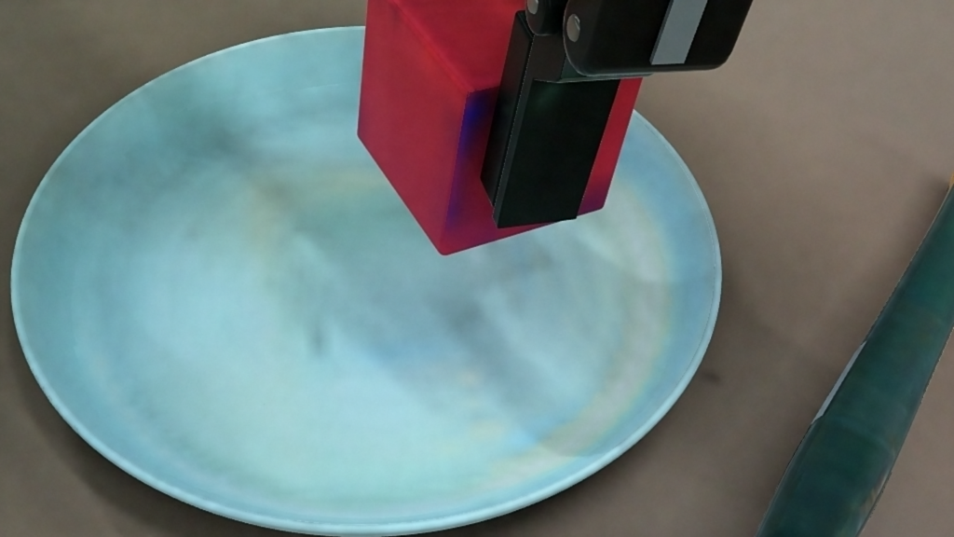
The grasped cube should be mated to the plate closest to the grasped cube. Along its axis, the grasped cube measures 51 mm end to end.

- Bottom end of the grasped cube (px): [478, 173]
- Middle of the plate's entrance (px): [375, 224]
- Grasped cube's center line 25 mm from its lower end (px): [492, 97]
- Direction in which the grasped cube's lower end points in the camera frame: [-0.14, 0.69, 0.71]
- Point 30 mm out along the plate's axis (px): [373, 136]
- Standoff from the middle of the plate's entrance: 11.0 mm
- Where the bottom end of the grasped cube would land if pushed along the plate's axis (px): [476, 203]
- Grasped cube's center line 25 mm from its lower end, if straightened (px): [483, 97]
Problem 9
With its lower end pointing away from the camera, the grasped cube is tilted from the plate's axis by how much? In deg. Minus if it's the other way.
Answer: -0.4
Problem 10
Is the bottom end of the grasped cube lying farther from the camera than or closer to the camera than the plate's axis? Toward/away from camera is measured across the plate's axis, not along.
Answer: Farther
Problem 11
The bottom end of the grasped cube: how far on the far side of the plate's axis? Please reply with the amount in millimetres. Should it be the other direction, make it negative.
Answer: 8.7
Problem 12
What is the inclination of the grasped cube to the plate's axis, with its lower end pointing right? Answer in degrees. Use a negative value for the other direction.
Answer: -5.2
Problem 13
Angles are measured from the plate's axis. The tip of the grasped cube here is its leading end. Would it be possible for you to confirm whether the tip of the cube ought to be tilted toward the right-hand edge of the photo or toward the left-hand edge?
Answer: It ought to be tilted toward the right-hand edge.
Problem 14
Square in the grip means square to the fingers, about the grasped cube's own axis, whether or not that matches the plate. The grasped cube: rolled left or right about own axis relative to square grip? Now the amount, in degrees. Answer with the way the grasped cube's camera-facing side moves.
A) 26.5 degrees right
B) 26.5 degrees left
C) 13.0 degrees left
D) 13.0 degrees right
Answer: D
